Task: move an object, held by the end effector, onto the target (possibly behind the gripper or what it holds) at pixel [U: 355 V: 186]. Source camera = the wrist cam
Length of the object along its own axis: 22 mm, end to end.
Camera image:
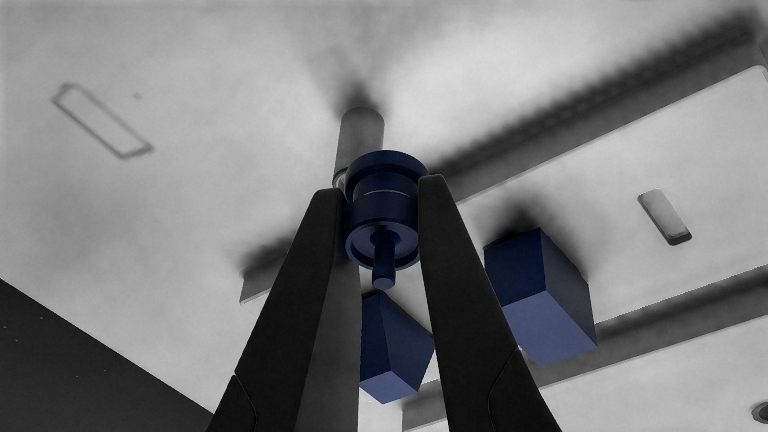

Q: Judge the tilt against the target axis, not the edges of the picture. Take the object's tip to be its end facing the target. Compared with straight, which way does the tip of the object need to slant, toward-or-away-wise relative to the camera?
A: Away from the camera
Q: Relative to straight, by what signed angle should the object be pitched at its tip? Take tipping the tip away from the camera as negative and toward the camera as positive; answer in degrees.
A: -2°
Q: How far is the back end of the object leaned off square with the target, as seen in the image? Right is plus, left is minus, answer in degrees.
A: 2°
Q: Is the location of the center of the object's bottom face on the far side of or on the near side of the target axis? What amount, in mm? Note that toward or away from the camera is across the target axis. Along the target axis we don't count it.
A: near side, 4 mm
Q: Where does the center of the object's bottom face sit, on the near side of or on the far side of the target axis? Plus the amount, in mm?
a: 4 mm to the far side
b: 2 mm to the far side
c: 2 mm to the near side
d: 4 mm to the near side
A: d
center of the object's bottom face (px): (387, 179)
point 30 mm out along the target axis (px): (340, 324)
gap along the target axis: 2 mm
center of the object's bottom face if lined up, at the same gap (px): (354, 194)
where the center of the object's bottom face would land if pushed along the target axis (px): (388, 171)
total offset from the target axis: 7 mm
